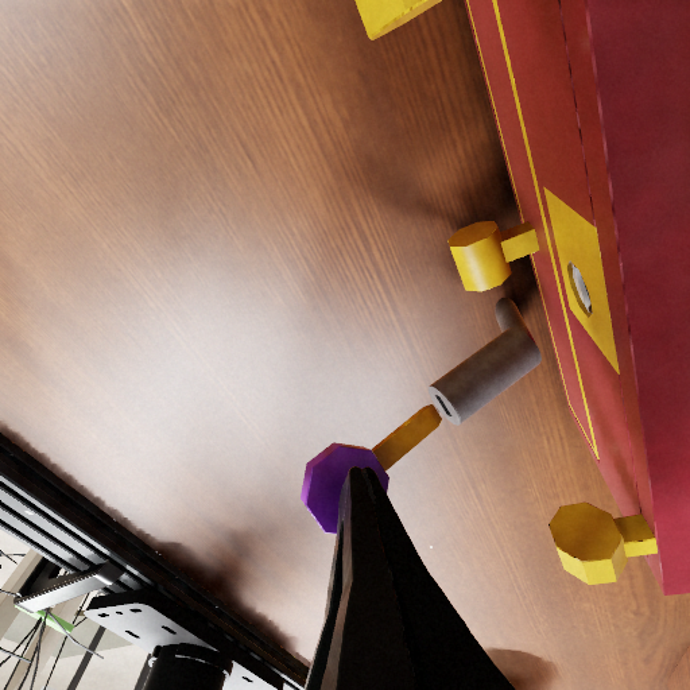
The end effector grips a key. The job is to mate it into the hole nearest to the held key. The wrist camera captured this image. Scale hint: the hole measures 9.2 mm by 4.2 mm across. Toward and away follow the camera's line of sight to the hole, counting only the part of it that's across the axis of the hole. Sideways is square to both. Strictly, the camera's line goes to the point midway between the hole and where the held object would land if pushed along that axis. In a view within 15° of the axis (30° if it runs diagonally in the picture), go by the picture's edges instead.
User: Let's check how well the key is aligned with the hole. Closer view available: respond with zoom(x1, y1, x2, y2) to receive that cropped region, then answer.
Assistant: zoom(360, 360, 510, 510)
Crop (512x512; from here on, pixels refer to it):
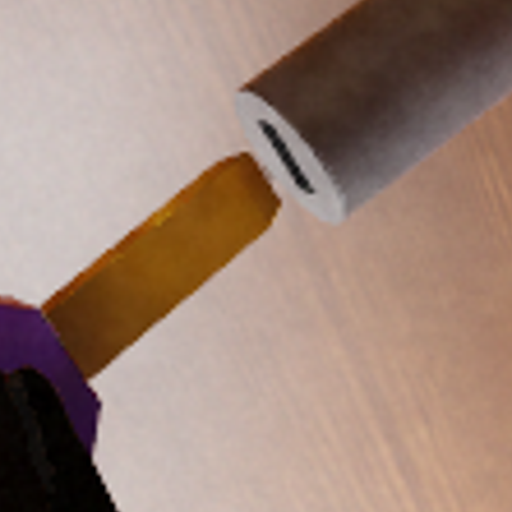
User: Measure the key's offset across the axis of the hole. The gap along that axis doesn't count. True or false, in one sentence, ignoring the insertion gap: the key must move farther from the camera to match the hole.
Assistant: True, it must move farther from the camera.
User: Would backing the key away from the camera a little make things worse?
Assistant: No
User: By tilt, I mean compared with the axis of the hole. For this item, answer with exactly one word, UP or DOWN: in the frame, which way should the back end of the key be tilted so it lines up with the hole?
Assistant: UP
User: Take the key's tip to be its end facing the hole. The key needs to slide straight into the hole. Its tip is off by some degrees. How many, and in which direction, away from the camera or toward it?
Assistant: 7.2 degrees, away from the camera.
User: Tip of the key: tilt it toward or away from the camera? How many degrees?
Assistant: Toward, 7.2°
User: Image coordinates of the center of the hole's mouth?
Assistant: [286, 157]
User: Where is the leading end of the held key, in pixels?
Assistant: [264, 176]
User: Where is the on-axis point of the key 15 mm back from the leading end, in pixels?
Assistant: [154, 268]
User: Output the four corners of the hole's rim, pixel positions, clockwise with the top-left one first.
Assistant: [255, 119], [270, 122], [317, 195], [300, 190]
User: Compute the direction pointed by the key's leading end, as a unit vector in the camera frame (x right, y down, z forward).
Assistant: [0.78, -0.54, 0.30]
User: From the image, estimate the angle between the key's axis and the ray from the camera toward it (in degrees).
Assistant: 67.9 deg
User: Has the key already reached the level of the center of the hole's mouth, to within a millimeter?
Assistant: No
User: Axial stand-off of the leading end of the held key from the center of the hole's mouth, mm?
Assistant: 4.8 mm
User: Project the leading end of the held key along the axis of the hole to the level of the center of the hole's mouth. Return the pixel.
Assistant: [300, 149]
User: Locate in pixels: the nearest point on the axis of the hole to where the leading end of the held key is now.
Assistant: [250, 183]
